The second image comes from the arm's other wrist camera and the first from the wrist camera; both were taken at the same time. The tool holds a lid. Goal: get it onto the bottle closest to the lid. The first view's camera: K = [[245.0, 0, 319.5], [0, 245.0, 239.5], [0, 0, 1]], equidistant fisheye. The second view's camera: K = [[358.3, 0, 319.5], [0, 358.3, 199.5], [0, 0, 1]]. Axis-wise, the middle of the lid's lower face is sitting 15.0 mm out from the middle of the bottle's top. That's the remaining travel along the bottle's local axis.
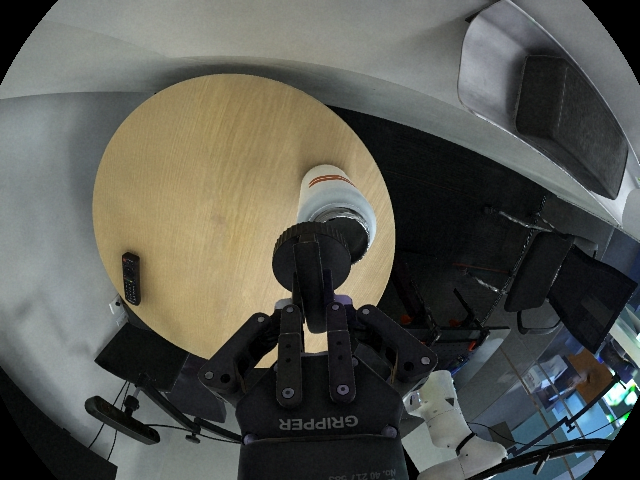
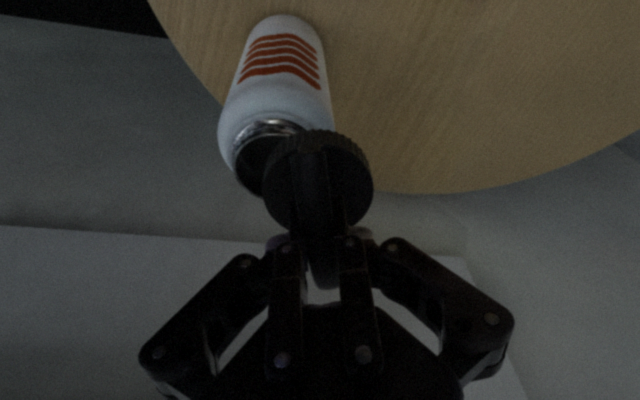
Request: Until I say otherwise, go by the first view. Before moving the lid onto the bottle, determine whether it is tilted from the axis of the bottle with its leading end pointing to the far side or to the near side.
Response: near side
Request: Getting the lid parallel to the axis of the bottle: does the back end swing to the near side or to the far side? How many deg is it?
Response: near side, 6°
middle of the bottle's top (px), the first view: (340, 243)
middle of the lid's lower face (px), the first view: (311, 254)
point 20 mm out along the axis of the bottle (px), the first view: (343, 253)
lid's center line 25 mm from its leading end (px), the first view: (311, 271)
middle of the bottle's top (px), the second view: (274, 170)
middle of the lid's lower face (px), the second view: (317, 177)
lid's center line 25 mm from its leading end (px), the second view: (318, 199)
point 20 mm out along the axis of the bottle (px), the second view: (273, 188)
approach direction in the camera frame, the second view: [-0.04, -0.65, 0.76]
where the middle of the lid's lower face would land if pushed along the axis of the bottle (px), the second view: (316, 164)
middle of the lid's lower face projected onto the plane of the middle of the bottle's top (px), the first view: (311, 247)
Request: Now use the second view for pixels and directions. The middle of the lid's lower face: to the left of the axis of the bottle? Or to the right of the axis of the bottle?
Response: right
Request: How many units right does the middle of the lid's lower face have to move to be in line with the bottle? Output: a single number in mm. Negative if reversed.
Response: -29
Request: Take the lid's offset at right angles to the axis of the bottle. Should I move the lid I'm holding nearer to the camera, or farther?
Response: I should move it farther.
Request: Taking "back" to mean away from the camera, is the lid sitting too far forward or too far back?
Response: too far forward
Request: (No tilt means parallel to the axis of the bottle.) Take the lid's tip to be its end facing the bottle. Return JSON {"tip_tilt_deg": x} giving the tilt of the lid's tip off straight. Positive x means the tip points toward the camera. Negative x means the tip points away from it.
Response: {"tip_tilt_deg": -6}
